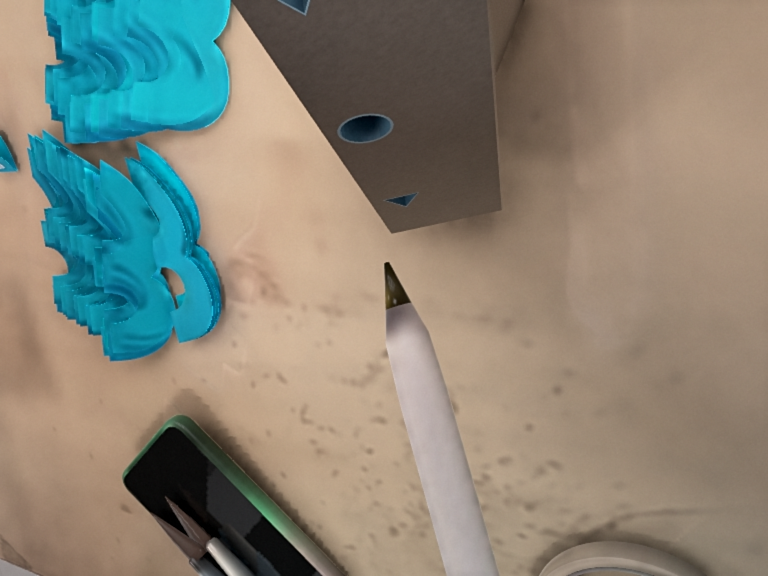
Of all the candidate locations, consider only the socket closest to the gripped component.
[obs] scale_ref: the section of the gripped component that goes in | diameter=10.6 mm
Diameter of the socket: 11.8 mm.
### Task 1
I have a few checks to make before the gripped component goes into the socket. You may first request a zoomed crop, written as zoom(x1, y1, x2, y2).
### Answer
zoom(170, 60, 550, 440)
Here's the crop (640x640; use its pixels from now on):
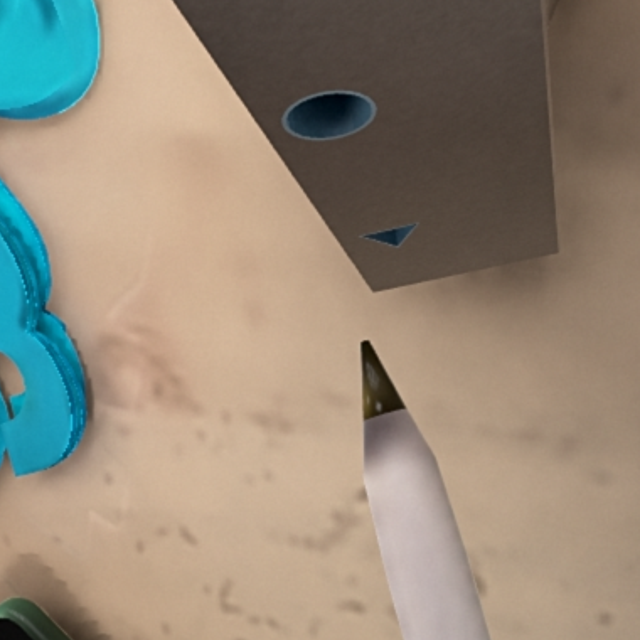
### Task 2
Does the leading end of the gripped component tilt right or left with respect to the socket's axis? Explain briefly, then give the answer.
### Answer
Leading end at (364, 340)
30 mm back along its center line: (428, 568)
If it were straight, that would be at (401, 575)
The difference has a component of 27.4 px right
At about 8.08 px/mm, that's 27.4 / 8.08 = 3.4 mm
Its back end leans asin(3.4 / 30) = 7° that way, so its leading end points left
Final answer: Left
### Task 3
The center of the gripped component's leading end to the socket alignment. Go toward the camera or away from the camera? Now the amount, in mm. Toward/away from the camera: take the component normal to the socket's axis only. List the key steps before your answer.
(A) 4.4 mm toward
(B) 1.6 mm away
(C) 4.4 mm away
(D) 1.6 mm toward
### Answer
Leading end at (364, 340), socket at (329, 116)
Gap along the axis ≈ 31.2 mm
Pushed straight in, it lands at (329, 122)
Its miss has a component of 5.9 px away from the camera
Scale that way ≈ 3.62 px/mm
Offset = 5.9 / 3.62 = 1.6 mm
Final answer: D
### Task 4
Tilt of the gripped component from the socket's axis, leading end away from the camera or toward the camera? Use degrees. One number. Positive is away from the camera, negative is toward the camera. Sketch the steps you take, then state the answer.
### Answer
If it were straight, the gripped component would be seen about 74° from end-on
It's seen about 83° from end-on
Its back end leans 83 - 74 = 9° away from the camera, so its leading end points toward the camera
Final answer: -9
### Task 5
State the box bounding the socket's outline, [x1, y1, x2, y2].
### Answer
[286, 93, 372, 138]
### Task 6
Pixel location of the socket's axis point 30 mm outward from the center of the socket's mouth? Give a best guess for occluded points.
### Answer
(363, 328)
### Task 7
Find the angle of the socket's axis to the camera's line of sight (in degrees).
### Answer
62°
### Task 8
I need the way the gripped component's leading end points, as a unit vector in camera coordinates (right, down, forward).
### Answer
[-0.27, -0.96, 0.08]
